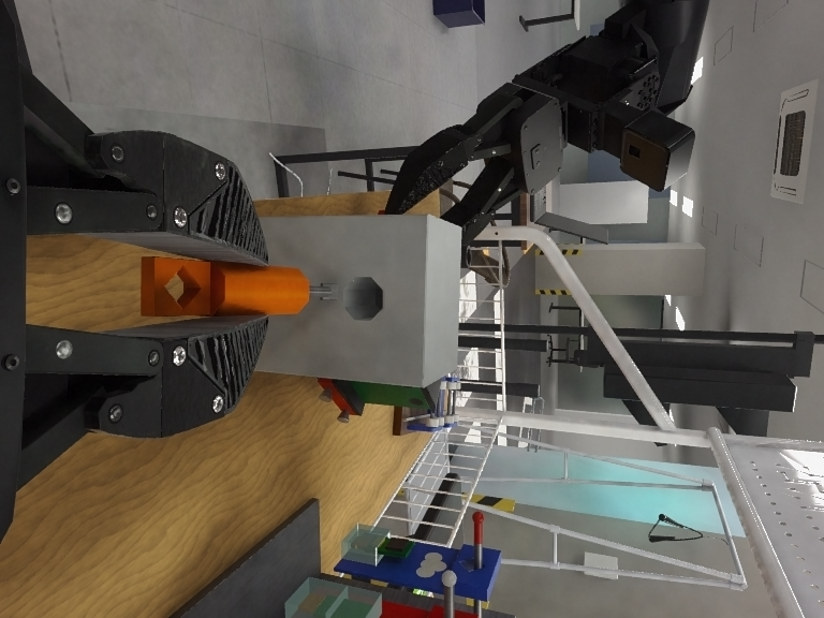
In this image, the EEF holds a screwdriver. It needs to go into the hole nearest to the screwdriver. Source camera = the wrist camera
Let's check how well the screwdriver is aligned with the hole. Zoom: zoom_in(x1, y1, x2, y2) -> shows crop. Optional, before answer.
zoom_in(240, 210, 430, 400)
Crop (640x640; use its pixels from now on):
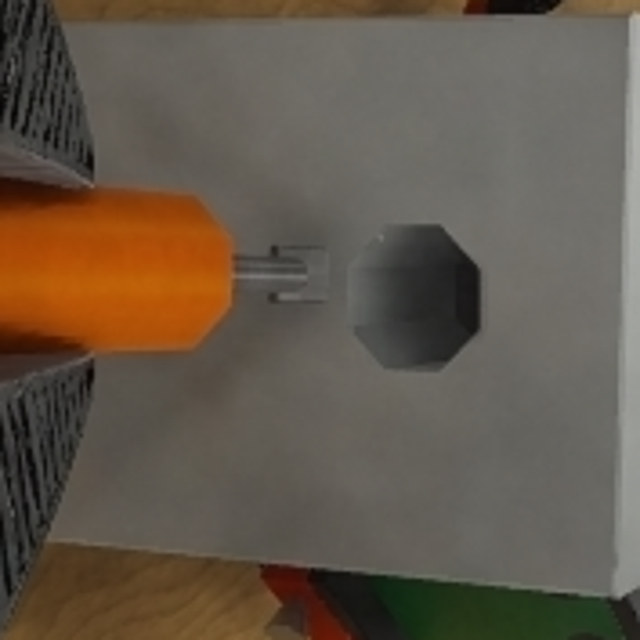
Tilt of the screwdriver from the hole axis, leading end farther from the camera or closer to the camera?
closer
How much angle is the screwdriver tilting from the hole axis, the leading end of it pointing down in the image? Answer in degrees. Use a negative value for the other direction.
2
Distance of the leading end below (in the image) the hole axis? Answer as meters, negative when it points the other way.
-0.004
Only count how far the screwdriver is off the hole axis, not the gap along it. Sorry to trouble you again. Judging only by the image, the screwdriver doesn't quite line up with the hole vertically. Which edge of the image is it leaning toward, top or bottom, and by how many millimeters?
Top, 4 mm
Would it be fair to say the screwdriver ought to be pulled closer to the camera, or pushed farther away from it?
pulled
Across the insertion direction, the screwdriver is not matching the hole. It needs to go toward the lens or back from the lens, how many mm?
Toward the lens, 11 mm.
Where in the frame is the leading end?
(324, 276)
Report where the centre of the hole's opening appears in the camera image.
(412, 298)
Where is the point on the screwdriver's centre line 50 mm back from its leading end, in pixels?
(97, 269)
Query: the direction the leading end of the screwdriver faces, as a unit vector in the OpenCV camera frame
[0.41, -0.01, 0.91]
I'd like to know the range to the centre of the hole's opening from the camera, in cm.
25.8 cm
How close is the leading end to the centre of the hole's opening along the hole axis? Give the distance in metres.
0.005 m
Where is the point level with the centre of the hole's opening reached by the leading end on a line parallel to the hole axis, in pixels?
(341, 275)
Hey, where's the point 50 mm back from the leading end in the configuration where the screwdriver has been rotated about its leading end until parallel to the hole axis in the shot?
(122, 281)
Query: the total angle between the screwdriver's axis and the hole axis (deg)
4 deg
